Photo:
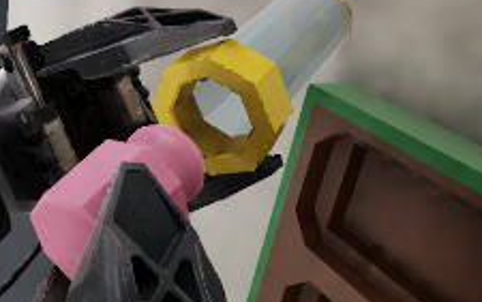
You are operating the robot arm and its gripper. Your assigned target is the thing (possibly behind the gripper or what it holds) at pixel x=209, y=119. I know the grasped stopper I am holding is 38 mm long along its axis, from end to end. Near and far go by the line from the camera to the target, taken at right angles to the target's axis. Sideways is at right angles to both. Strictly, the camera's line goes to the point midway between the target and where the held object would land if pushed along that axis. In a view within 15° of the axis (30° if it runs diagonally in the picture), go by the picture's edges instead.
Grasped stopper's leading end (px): (173, 155)
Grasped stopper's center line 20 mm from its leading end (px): (126, 202)
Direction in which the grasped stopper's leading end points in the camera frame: [0.60, -0.55, 0.58]
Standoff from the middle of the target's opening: 22.0 mm
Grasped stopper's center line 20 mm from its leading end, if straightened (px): (129, 197)
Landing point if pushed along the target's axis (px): (213, 117)

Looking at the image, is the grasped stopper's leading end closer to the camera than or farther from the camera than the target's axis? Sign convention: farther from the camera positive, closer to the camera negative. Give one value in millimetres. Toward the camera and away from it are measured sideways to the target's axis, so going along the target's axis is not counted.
-1.6

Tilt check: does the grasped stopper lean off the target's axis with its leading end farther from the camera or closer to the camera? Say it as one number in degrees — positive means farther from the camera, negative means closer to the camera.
-6

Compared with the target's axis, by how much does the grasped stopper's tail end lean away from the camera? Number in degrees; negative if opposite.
+6
